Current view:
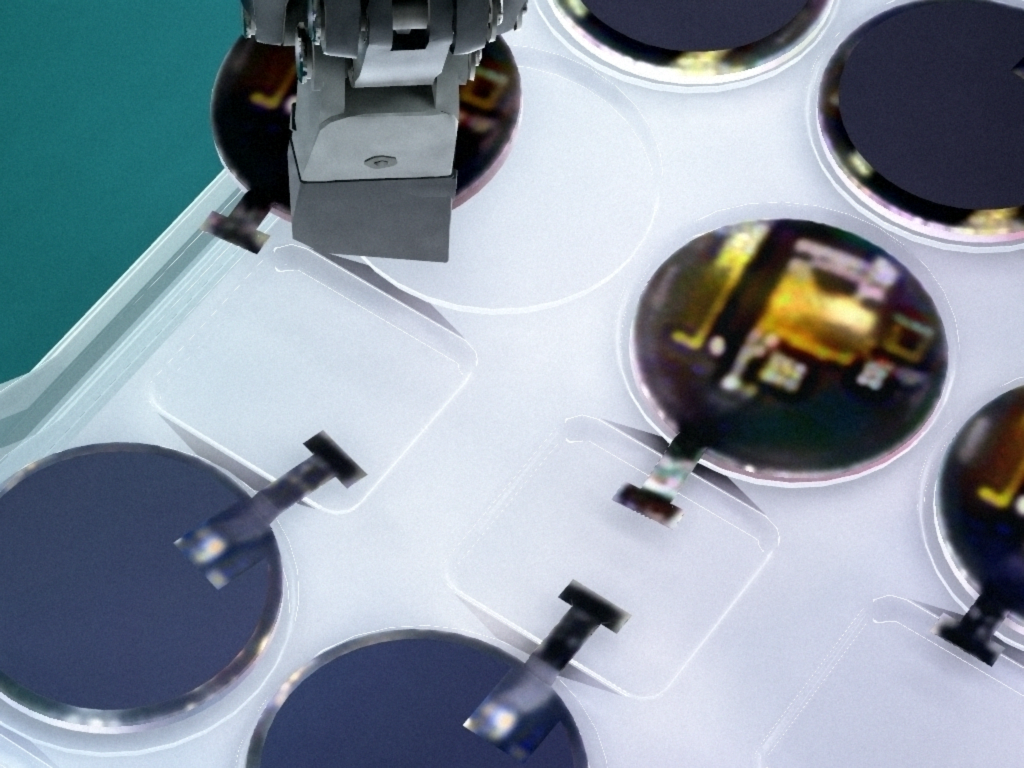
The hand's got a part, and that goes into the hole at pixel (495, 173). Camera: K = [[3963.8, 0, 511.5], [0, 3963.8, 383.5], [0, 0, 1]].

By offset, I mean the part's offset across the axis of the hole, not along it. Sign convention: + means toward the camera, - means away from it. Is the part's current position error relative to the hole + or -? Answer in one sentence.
The error is -.

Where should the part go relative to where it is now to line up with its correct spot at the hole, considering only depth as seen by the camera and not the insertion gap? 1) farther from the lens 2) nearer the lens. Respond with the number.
2

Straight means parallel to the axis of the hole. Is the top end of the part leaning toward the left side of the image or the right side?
Left side

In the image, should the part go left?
No

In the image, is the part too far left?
Yes
